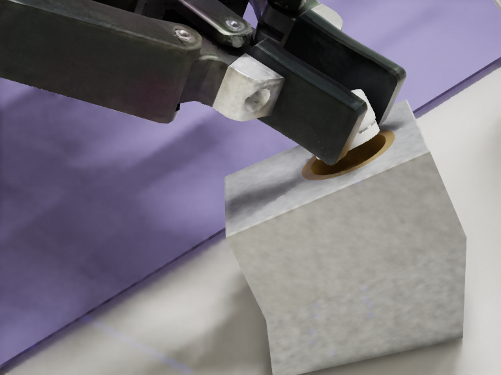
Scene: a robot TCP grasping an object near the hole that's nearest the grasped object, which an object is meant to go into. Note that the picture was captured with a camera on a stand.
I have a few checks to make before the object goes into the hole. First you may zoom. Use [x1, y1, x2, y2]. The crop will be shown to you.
[270, 70, 440, 240]
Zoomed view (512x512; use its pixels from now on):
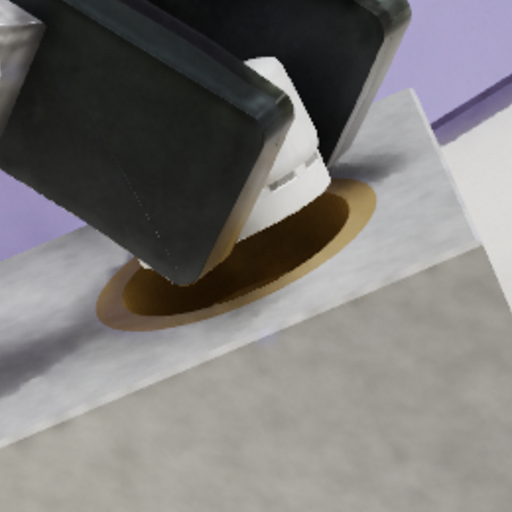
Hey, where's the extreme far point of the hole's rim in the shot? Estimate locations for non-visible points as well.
(219, 217)
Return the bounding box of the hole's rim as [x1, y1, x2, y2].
[122, 192, 349, 316]
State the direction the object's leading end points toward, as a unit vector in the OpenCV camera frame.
[0.42, 0.89, 0.17]
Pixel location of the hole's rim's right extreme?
(348, 203)
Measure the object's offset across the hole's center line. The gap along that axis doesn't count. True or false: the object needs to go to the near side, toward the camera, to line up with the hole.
True
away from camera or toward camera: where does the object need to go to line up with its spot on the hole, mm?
toward camera, 1.2 mm
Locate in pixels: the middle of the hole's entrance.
(235, 253)
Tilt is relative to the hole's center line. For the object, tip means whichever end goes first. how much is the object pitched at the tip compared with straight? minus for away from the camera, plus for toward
+9°
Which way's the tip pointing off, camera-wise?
Toward the camera.
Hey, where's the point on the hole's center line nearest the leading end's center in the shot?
(225, 232)
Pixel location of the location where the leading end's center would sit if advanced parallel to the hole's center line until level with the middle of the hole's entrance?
(245, 244)
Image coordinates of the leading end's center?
(236, 223)
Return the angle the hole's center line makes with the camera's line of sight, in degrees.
71°
